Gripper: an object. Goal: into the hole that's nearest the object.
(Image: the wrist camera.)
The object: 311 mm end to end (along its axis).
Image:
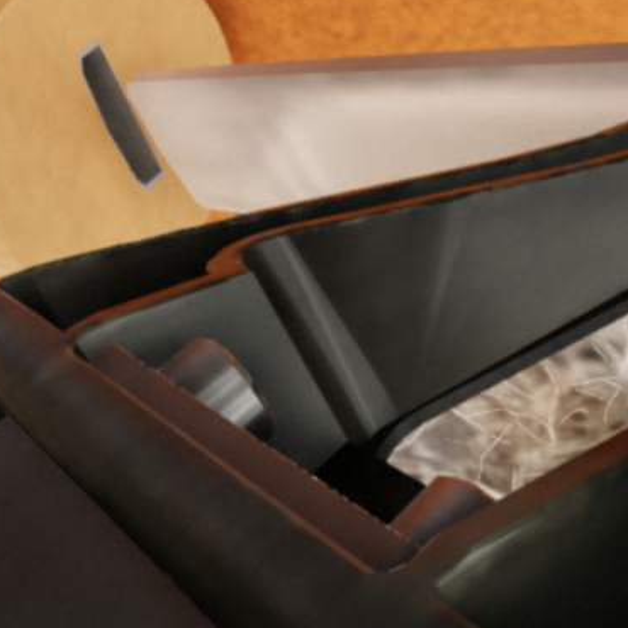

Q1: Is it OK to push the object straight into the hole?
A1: Not yet. Tilt the object's tail end 18 degrees further from the camera, pivoting on its leading end. Shift the object 4 mm toward the top of the picture. Then slide it straight in.
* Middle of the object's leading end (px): (170, 142)
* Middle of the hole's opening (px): (119, 119)
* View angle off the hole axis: 41 degrees

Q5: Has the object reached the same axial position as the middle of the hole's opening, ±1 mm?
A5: No
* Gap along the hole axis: 14 mm
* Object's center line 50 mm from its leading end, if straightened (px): (392, 159)
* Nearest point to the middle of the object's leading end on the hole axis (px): (172, 122)
